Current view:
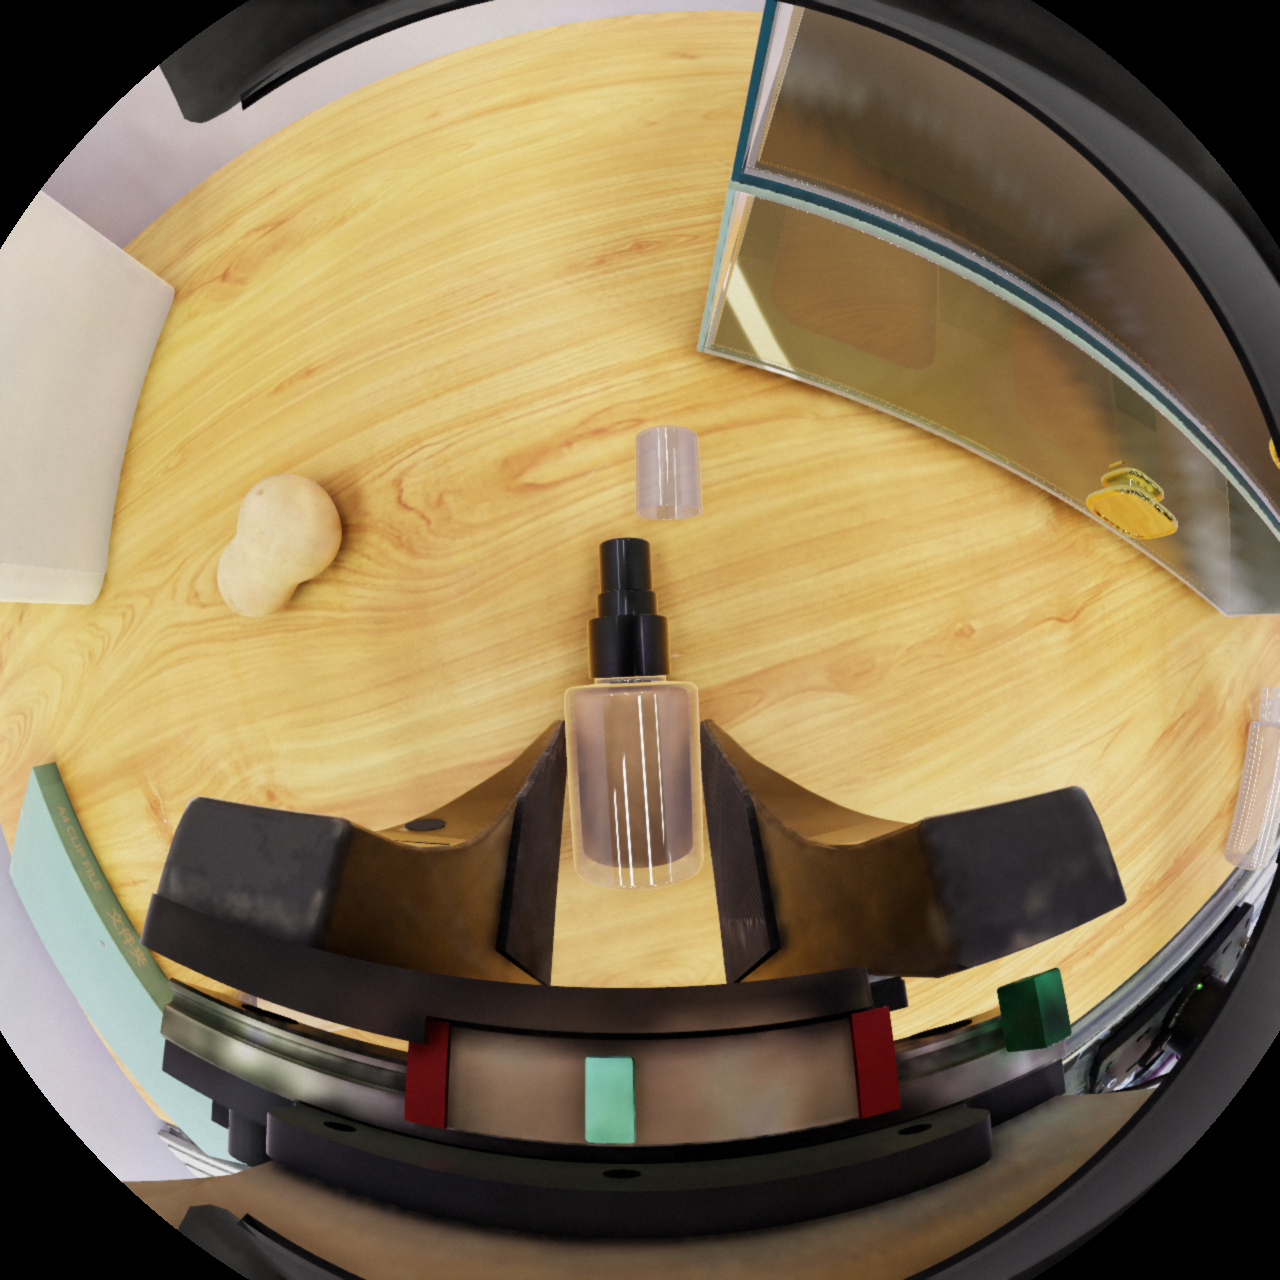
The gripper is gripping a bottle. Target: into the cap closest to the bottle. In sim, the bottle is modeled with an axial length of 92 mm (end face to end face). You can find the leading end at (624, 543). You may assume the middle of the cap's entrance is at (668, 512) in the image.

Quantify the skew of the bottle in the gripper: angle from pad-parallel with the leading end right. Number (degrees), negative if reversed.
-1
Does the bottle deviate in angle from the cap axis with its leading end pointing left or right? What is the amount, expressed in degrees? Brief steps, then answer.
Leading end at (624, 543)
50 mm back along its center line: (632, 722)
If it were straight, that would be at (627, 720)
The difference has a component of 4.8 px right
At about 3.59 px/mm, that's 4.8 / 3.59 = 1.3 mm
Its rear end leans asin(1.3 / 50) = 1° that way, so its leading end points left
Answer: left, 1°
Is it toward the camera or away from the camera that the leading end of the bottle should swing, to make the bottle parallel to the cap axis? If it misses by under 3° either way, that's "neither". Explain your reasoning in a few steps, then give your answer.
Leading end at (624, 543)
50 mm back along its center line: (632, 722)
If it were straight, that would be at (627, 720)
The difference has a component of 2.4 px toward the camera
At about 0.6 px/mm, that's 2.4 / 0.6 = 4.0 mm
Its rear end leans asin(4.0 / 50) = 5° that way, so its leading end points away from the camera
Answer: toward
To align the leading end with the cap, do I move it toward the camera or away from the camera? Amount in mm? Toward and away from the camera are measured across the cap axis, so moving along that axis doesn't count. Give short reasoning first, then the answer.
Leading end at (624, 543), cap at (668, 512)
Gap along the axis ≈ 9.1 mm
Pushed straight in, it lands at (624, 512)
Its miss has a component of 1.5 px toward the camera
Scale that way ≈ 0.81 px/mm
Offset = 1.5 / 0.81 = 1.9 mm
Answer: away, 1.9 mm
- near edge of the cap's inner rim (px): (670, 505)
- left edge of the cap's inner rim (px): (637, 513)
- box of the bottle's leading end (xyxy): [598, 536, 650, 549]
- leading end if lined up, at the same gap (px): (669, 543)
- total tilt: 5°
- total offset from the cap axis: 13.0 mm
